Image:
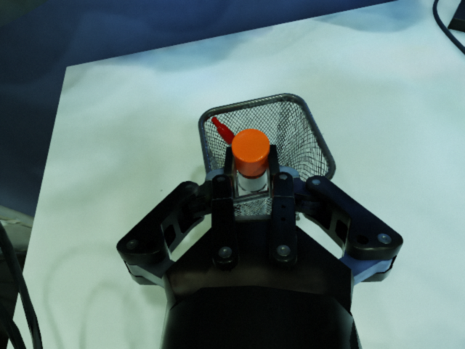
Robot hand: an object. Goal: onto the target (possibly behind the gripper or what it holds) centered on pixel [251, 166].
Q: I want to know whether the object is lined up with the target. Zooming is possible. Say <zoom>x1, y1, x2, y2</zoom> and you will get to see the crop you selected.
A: <zoom>210, 120, 310, 220</zoom>
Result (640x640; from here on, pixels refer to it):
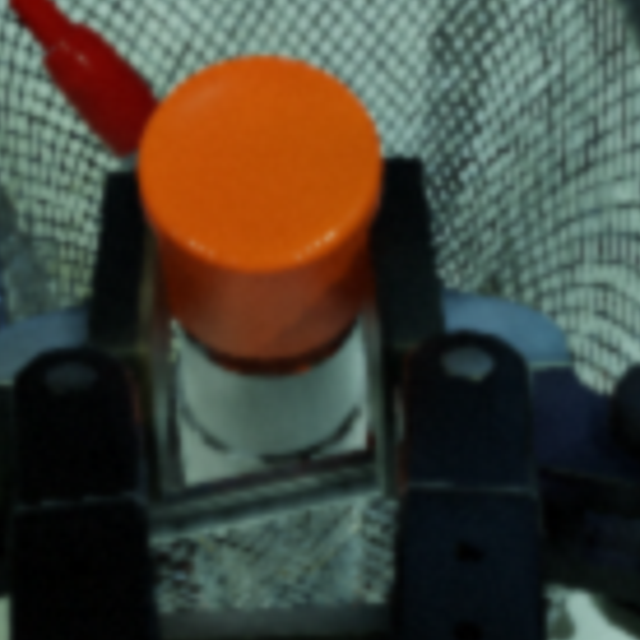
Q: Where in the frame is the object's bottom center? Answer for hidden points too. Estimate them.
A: (264, 256)
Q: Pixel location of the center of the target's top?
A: (268, 298)
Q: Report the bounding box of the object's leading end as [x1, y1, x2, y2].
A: [155, 158, 376, 359]
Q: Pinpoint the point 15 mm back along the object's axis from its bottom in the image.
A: (261, 200)
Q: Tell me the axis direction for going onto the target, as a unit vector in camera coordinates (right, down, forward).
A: [0.08, 0.54, 0.84]
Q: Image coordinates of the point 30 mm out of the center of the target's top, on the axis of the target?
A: (262, 149)
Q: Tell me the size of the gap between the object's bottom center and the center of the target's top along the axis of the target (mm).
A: 9.9
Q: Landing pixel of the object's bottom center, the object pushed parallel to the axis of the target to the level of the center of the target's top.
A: (266, 302)
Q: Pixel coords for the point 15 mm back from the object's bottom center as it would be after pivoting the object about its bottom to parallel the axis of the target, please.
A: (261, 180)
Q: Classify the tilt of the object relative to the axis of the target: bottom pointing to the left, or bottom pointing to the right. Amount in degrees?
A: 1 degree right
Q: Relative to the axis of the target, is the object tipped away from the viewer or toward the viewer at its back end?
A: Toward
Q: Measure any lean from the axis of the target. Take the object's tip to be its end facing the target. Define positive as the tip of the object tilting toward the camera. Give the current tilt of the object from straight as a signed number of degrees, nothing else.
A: -10
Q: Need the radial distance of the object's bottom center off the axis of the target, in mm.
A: 0.5
